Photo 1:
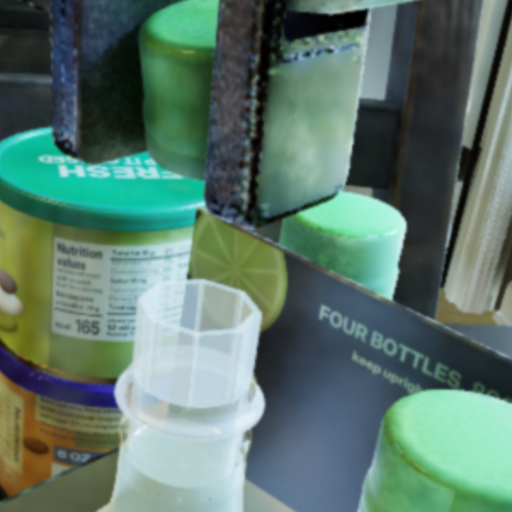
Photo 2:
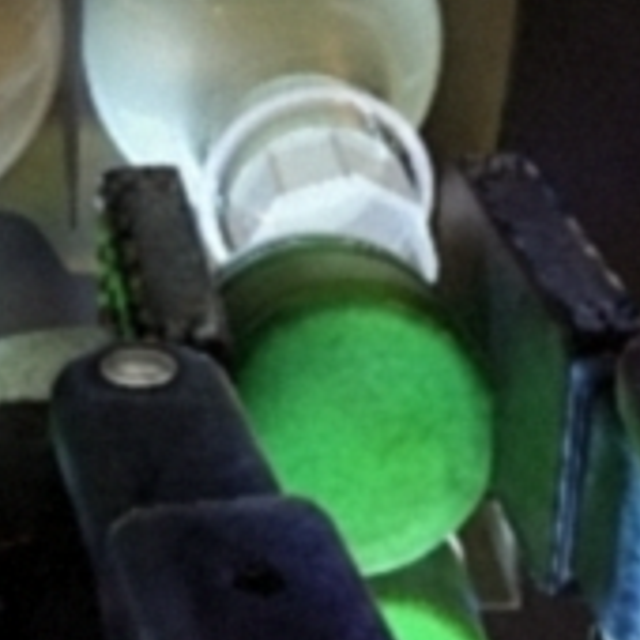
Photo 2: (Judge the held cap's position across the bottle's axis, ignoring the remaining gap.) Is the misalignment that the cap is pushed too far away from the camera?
No

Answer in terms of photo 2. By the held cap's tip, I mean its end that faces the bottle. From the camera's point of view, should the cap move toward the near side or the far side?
Toward the far side.

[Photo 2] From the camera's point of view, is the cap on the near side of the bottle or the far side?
The near side.

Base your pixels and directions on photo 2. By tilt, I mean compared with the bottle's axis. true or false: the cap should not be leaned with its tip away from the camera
true

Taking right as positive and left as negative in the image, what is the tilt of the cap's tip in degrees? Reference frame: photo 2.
-5°

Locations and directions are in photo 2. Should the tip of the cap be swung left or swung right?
It should be swung right.

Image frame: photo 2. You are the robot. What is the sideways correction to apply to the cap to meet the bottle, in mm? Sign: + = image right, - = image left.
+5.7 mm

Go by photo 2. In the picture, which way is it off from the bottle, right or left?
left

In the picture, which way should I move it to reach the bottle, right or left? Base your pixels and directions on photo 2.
right
